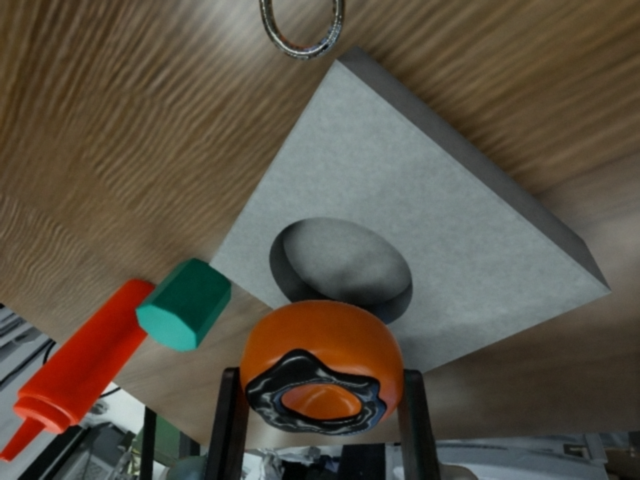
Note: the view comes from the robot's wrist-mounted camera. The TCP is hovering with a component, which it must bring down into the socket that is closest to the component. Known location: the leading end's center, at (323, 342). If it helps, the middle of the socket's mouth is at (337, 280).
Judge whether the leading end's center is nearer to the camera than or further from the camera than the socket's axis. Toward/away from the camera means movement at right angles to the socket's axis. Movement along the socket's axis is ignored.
further
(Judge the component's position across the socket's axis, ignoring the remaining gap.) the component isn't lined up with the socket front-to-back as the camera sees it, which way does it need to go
forward, toward the camera
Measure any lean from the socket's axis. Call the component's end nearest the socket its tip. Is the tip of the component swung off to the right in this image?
No.
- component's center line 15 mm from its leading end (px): (322, 377)
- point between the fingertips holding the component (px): (322, 364)
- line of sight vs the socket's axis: 46°
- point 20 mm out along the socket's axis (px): (324, 315)
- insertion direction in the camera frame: [0.29, -0.58, 0.76]
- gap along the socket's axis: 20.2 mm
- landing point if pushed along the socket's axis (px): (336, 306)
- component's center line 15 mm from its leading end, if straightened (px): (312, 375)
